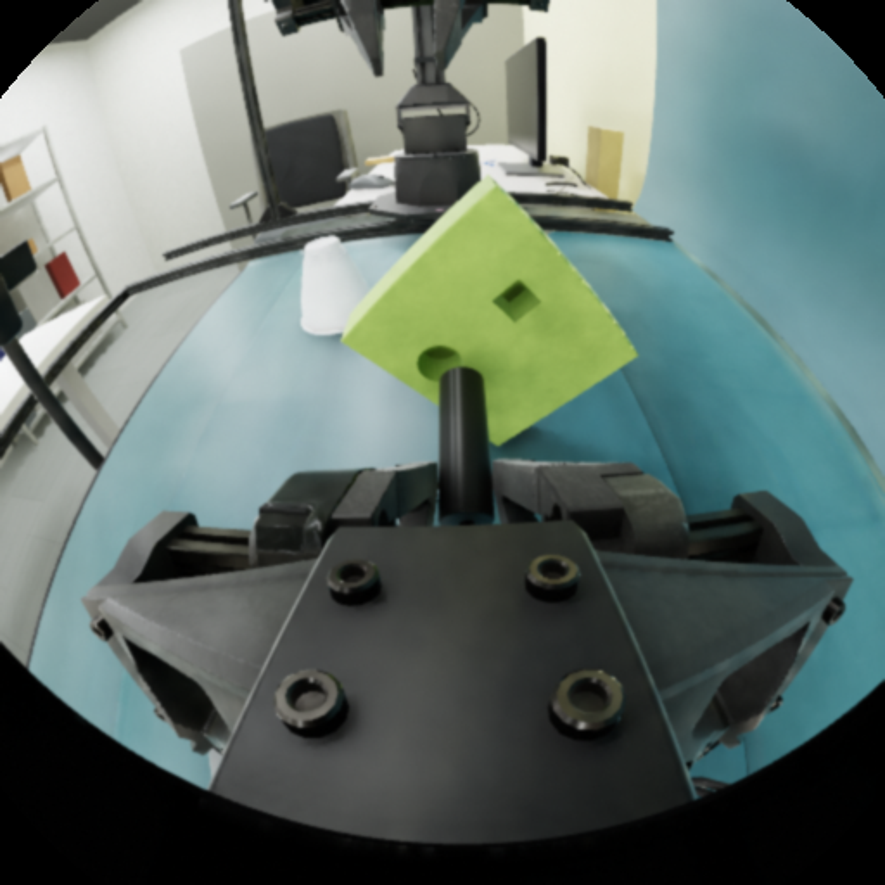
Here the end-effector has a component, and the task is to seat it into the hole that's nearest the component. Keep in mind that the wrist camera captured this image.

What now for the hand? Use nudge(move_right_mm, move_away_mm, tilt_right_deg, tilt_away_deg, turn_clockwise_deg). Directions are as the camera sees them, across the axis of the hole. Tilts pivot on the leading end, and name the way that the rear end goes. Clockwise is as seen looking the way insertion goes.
nudge(-10.4, -1.5, 0, -8, 0)
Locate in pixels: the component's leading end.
(461, 381)
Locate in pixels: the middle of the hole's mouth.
(440, 364)
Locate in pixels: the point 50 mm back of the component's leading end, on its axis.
(465, 472)
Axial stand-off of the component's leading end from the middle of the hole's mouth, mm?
12.3 mm
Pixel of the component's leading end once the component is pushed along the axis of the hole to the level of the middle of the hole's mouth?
(460, 366)
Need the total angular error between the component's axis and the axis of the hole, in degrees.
8 degrees
